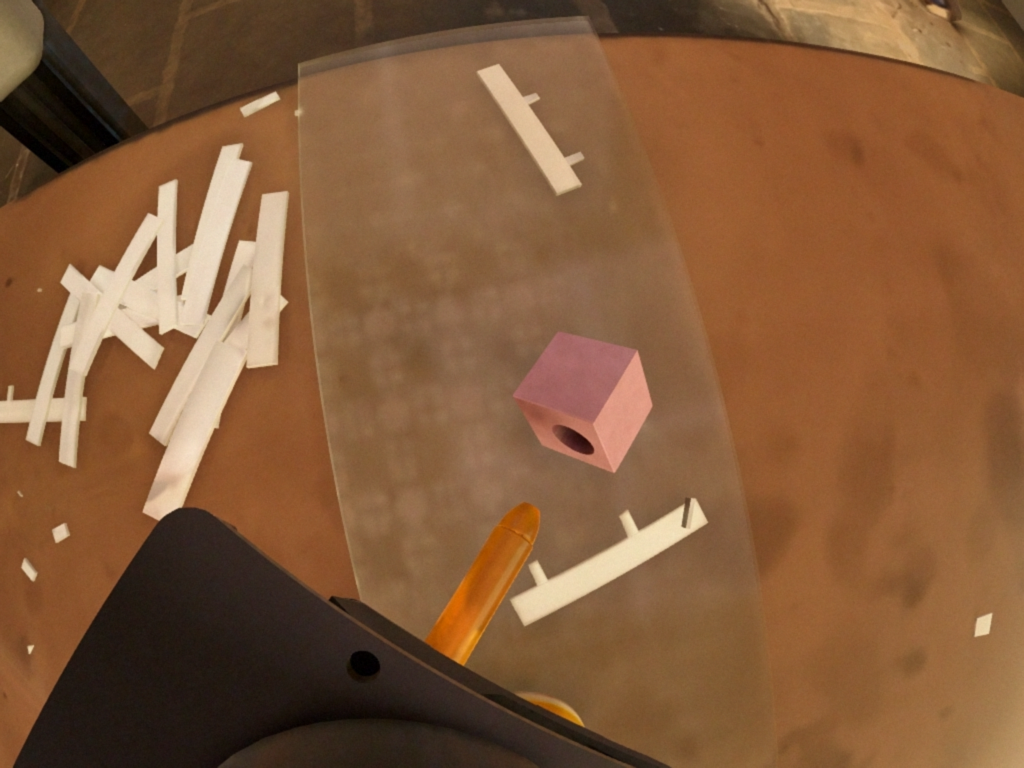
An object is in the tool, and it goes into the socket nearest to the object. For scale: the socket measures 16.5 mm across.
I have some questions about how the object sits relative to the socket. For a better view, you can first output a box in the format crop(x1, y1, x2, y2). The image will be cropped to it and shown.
crop(420, 320, 750, 650)
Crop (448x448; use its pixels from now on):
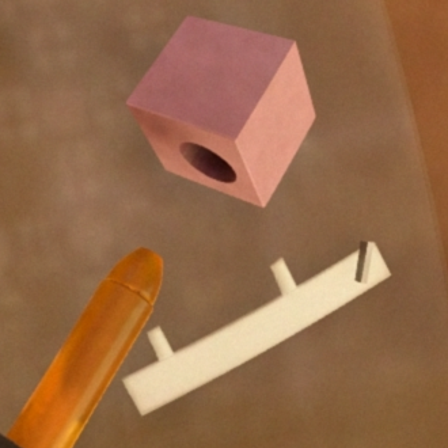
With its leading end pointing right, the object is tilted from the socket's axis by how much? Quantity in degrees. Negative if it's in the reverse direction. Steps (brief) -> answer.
Leading end at [150, 254]
30 mm back along its center line: [86, 363]
If it were straight, that would be at [80, 360]
The difference has a component of 7.2 px right
At about 4.43 px/mm, that's 7.2 / 4.43 = 1.6 mm
Its back end leans asin(1.6 / 30) = 3° that way, so its leading end points left
Answer: -3
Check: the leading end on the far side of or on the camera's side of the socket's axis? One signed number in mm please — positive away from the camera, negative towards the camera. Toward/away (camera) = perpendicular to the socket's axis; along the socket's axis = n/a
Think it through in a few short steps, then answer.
Leading end at [150, 254], socket at [207, 163]
Gap along the axis ≈ 27.1 mm
Pushed straight in, it lands at [208, 163]
Its miss has a component of 0.3 px towards the camera
Scale that way ≈ 1.44 px/mm
Offset = 0.3 / 1.44 = 0.2 mm
Answer: -0.2
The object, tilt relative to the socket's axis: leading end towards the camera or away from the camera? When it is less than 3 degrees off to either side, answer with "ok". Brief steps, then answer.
If it were straight, the object would be seen about 78° from end-on
It's seen about 74° from end-on
Its back end leans 78 - 74 = 4° towards the camera, so its leading end points away from the camera
Answer: Away
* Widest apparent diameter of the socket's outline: 66 px
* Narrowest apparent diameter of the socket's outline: 24 px
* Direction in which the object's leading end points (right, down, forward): [0.49, -0.75, 0.45]
